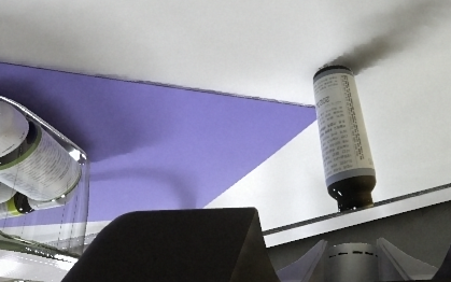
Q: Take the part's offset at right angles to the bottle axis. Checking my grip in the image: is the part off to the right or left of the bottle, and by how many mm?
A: Left, 5 mm
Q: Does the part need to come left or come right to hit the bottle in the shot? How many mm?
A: Right, 5 mm
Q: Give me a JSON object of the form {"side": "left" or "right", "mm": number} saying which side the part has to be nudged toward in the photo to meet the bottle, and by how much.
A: {"side": "right", "mm": 5}
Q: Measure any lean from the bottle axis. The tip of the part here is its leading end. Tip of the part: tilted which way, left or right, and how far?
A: 9° to the right
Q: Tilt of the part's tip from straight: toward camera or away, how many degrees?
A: Away, 10°
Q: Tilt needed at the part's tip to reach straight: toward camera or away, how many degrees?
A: Toward, 10°
